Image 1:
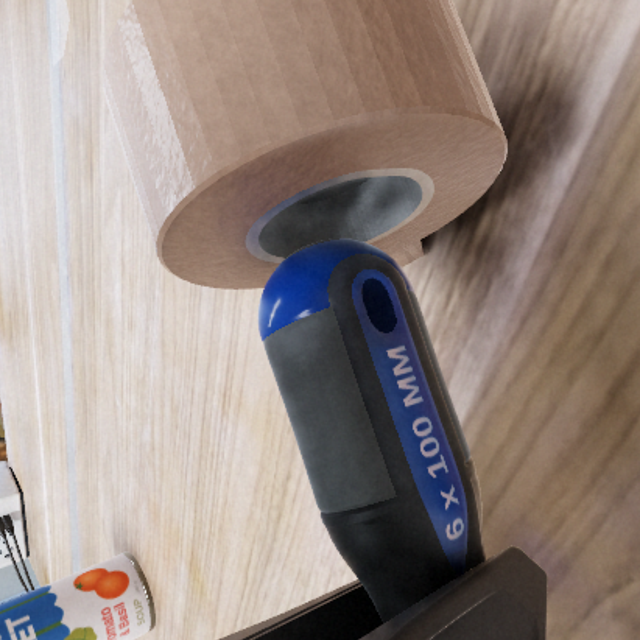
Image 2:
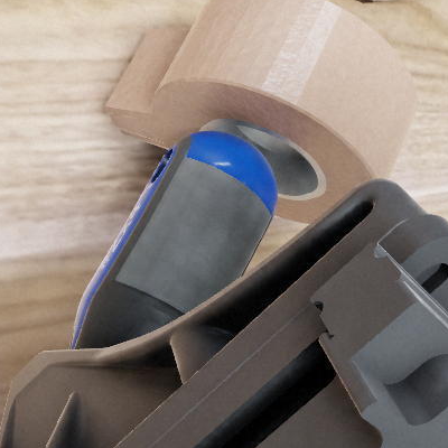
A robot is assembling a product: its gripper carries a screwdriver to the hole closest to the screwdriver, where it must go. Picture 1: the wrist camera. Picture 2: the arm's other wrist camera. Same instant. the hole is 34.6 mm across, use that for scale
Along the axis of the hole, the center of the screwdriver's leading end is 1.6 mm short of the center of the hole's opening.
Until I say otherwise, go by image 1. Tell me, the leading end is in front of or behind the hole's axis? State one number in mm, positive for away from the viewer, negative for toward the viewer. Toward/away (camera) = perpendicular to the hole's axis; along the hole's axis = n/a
6.3
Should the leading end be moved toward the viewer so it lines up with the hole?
yes
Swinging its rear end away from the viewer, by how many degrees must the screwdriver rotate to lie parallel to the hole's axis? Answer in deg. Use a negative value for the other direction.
-2
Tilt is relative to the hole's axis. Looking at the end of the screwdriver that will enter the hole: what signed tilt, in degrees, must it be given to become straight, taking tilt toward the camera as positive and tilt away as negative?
-2°
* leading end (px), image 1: (317, 249)
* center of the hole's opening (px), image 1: (343, 221)
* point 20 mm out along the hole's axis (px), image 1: (375, 312)
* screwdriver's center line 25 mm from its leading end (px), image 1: (354, 359)
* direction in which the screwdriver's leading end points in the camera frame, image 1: [-0.33, -0.94, 0.05]
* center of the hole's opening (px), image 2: (262, 162)
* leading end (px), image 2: (240, 147)
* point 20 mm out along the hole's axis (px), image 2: (233, 221)
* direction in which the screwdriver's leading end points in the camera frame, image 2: [0.42, -0.85, 0.31]
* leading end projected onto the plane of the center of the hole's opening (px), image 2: (242, 142)
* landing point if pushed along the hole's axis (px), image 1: (314, 242)
